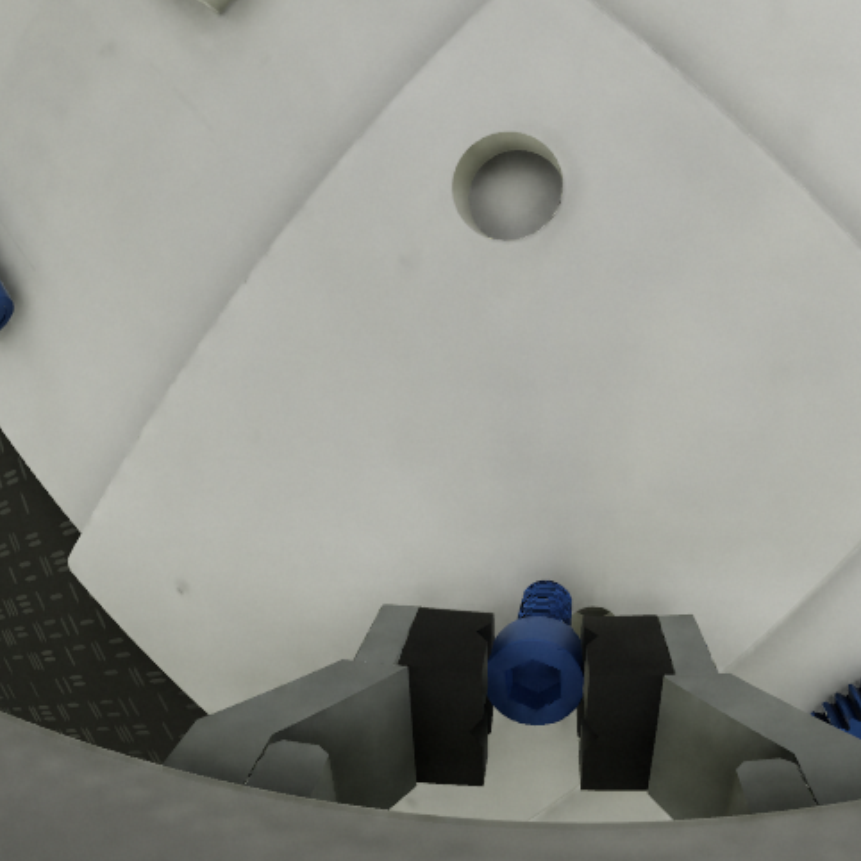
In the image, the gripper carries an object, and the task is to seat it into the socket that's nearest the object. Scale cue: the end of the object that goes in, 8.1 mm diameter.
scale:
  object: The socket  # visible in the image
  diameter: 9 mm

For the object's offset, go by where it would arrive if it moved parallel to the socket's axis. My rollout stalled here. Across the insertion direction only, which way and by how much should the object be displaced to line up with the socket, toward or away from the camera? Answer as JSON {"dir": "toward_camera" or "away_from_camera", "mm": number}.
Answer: {"dir": "away_from_camera", "mm": 5.5}
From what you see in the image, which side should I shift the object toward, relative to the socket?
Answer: The right
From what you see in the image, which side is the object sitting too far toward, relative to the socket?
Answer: The left
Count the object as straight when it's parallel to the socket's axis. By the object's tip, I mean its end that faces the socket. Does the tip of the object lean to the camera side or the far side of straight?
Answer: It leans to the far side, by 4°.
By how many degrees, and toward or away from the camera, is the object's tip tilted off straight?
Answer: 4 degrees, away from the camera.
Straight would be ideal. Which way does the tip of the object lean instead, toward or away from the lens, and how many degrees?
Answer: Away from the lens, 4°
